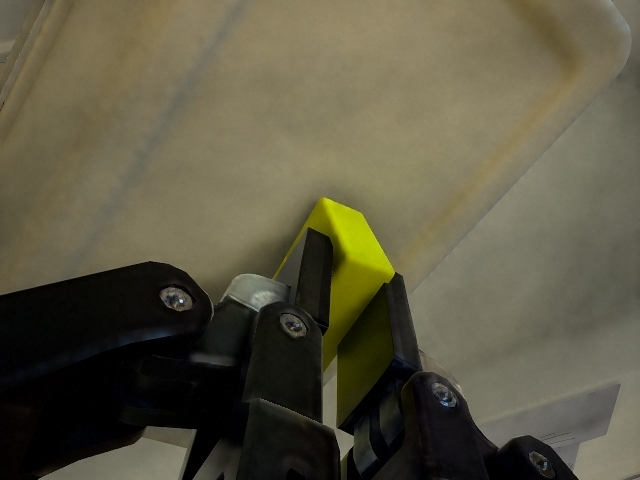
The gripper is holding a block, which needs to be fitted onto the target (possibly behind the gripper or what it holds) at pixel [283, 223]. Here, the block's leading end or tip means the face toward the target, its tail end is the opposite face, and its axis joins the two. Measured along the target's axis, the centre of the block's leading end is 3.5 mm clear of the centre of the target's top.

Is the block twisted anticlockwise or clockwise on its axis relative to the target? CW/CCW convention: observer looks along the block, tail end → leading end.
anticlockwise
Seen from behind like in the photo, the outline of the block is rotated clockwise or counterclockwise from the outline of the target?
counterclockwise
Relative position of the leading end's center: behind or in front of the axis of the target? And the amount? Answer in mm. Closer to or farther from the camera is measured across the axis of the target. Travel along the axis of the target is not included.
19 mm behind
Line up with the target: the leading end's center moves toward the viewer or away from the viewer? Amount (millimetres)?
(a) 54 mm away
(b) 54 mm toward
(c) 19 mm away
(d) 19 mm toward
d
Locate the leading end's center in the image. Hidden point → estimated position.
(292, 283)
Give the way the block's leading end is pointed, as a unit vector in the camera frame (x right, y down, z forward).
[-0.21, -0.54, 0.82]
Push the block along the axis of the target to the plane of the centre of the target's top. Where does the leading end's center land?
(290, 276)
